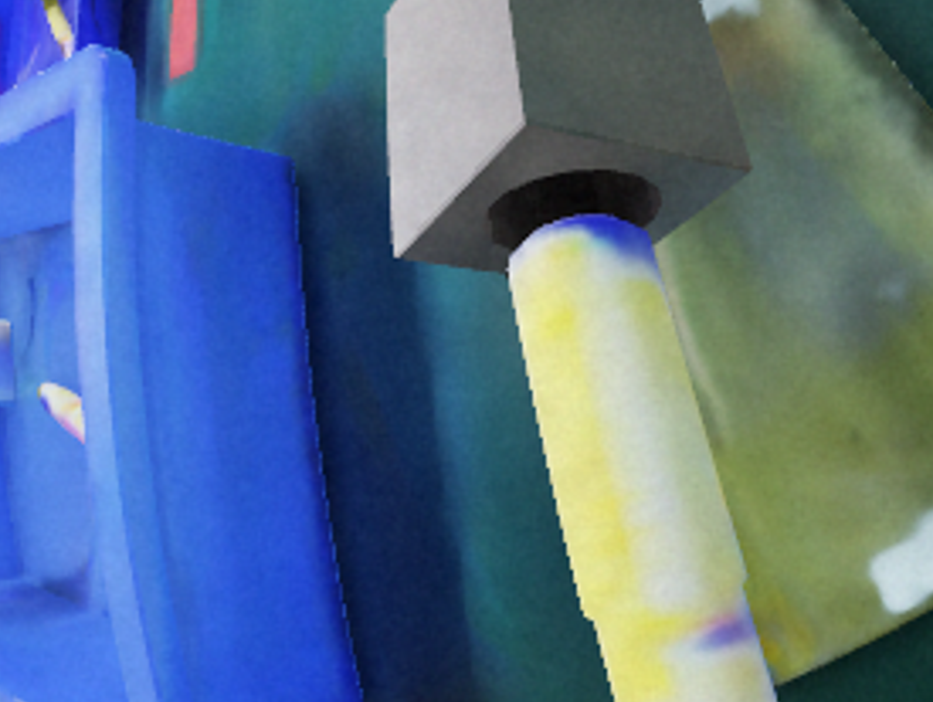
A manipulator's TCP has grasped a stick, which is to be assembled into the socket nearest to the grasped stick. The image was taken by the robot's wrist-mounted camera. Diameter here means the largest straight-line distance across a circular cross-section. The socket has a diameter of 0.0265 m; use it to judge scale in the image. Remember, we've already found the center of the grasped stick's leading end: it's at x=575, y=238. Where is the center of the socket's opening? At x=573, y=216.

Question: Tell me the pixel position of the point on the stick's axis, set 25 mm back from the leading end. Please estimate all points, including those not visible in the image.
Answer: x=614, y=398
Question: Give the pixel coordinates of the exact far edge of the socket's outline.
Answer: x=579, y=253
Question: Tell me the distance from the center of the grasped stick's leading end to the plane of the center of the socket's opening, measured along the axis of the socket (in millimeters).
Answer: 3
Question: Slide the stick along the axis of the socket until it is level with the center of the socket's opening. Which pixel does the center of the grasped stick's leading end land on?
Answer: x=572, y=217
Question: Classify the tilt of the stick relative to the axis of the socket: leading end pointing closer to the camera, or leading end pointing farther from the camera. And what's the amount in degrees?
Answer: 1.2° closer
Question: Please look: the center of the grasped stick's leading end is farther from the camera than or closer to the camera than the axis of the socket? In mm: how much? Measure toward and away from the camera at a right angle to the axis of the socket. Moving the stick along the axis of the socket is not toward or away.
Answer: 0 mm
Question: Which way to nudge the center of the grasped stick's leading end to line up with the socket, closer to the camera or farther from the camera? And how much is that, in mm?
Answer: 0 mm
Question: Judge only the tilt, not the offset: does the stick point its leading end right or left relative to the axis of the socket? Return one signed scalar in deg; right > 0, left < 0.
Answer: -2.6
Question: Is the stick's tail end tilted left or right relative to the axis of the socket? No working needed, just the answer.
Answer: Right
